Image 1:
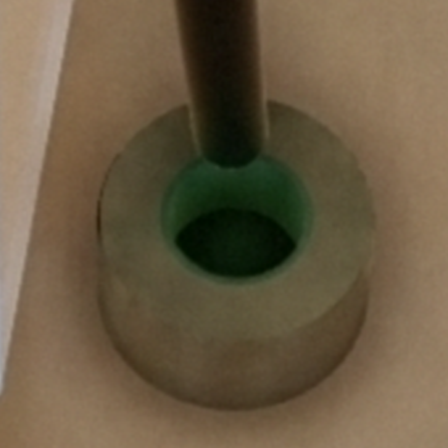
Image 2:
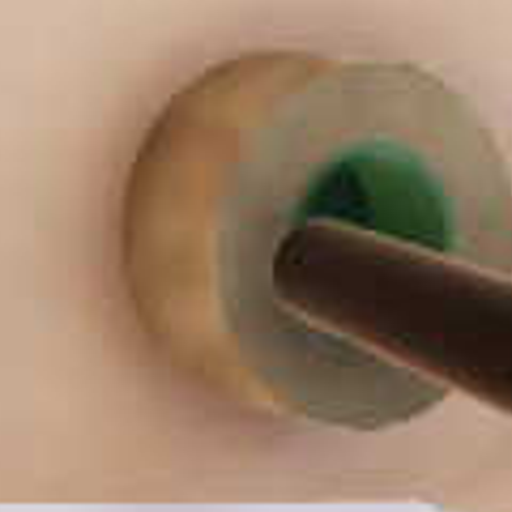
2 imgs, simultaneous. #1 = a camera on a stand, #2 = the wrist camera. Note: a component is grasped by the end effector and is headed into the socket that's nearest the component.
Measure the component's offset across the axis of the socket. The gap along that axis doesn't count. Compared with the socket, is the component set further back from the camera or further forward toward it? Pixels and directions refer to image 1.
Further back
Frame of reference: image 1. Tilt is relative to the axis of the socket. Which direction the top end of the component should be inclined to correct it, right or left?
It should be inclined to the right.
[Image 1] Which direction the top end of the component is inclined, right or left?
It is inclined to the left.
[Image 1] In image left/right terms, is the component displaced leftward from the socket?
Yes
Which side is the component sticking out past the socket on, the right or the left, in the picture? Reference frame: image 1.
left
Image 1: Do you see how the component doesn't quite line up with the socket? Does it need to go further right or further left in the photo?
It needs to go further right.
